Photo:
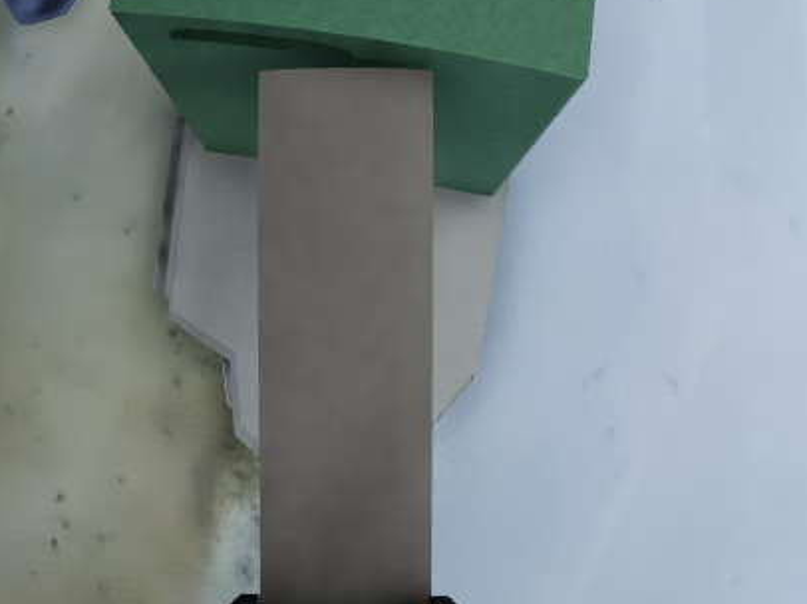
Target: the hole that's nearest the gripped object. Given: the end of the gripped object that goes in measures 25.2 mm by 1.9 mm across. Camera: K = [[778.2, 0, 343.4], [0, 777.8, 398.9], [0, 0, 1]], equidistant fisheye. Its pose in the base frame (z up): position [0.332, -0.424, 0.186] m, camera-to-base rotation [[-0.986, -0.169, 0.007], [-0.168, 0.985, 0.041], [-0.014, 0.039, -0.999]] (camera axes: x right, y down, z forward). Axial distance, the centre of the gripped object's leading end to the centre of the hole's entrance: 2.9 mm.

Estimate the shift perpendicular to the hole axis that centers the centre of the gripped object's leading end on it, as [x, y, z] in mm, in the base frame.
[13.8, 0.0, -0.2]
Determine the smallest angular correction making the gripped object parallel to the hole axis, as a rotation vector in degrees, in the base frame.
[1, 0, -10]
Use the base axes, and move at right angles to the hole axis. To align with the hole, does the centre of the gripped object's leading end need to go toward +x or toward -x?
+x
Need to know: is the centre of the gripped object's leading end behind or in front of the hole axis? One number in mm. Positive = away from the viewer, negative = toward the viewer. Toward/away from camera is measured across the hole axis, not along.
-2
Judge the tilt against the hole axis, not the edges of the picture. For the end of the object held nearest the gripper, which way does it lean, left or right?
right
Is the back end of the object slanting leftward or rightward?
It slants rightward.
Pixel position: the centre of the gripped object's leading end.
(345, 70)
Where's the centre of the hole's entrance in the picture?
(257, 41)
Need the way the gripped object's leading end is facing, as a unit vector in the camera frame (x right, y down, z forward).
[0.00, -1.00, -0.06]
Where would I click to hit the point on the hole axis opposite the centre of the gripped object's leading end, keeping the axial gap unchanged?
(253, 58)
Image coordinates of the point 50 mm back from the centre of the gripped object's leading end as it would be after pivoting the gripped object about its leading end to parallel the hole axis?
(285, 409)
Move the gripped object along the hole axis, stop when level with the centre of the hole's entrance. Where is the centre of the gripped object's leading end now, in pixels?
(349, 52)
